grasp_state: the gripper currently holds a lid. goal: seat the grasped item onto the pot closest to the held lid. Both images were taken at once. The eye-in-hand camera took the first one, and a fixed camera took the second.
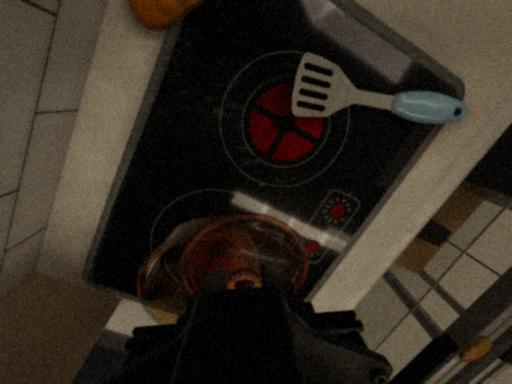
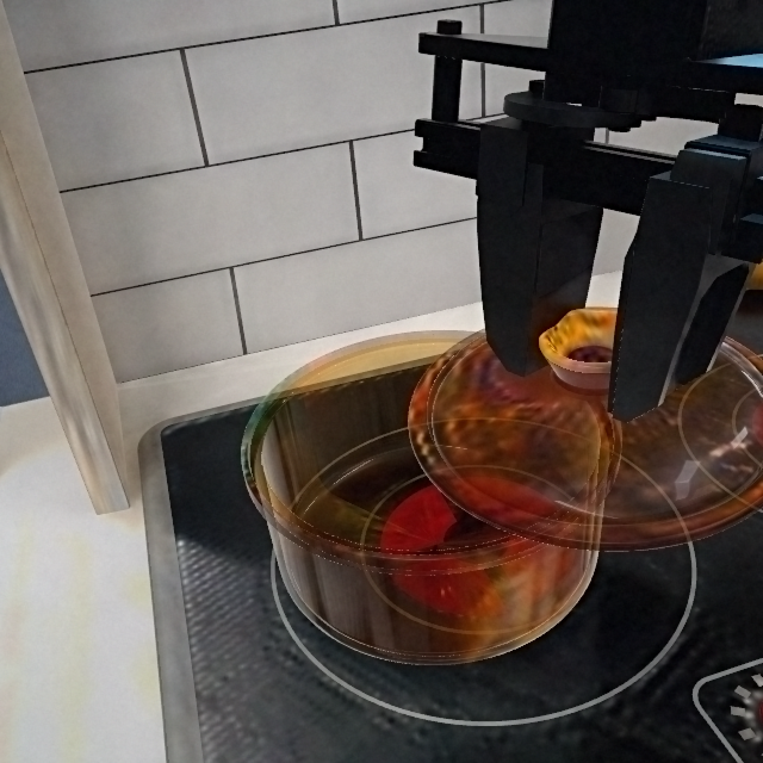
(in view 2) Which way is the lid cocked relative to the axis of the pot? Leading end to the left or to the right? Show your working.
Leading end at (594,412)
20 mm back along its center line: (596,337)
If it were straight, that would be at (599,335)
The difference has a component of 2.7 px to the left
At about 4.89 px/mm, that's 2.7 / 4.89 = 0.6 mm
Its rear end leans asin(0.6 / 20) = 2° that way, so its leading end points to the right
=> Right
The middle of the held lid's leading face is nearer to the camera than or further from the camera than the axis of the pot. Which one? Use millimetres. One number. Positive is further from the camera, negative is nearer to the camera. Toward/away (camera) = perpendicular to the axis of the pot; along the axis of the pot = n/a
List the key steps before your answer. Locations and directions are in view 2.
View 2: leading end at (594,412), pot at (428,429)
View 1: leading end at (245,267), pot at (202,290)
Let g be the gap along the axis, d the offset away from view 2's camera, and s the offset to the right in view 2
s ≈ 37.7 mm
In view 2 it looks 1.1 mm out along the axis: 0.8 g + 0.59 d - 0.07 s = 1.1
In view 1 it looks -17.5 mm out along the axis: 0.69 g - 0.44 d - 0.58 s = -17.5
Solving: g = 5.6 mm, d = -1.2 mm
=> -1.2
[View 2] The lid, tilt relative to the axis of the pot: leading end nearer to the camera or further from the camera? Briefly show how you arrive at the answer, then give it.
If it were straight, the lid would be seen about 55° from end-on
It's seen about 52° from end-on
Its rear end leans 55 - 52 = 3° nearer to the camera, so its leading end points further from the camera
=> Further
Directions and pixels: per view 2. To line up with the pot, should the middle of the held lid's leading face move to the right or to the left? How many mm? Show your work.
Leading end at (594,412), pot at (428,429)
Gap along the axis ≈ 5.5 mm
Pushed straight on, it lands at (593,432)
Its miss has a component of 164.9 px to the right
Scale that way ≈ 4.38 px/mm
Offset = 164.9 / 4.38 = 37.6 mm
=> 37.6 mm left
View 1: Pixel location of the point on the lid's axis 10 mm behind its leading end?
(245,279)
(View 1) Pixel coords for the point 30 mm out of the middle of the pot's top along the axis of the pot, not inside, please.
(194,328)
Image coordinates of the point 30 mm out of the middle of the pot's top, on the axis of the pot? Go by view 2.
(419,317)
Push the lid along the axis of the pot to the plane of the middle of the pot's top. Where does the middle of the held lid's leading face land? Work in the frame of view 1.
(245,262)
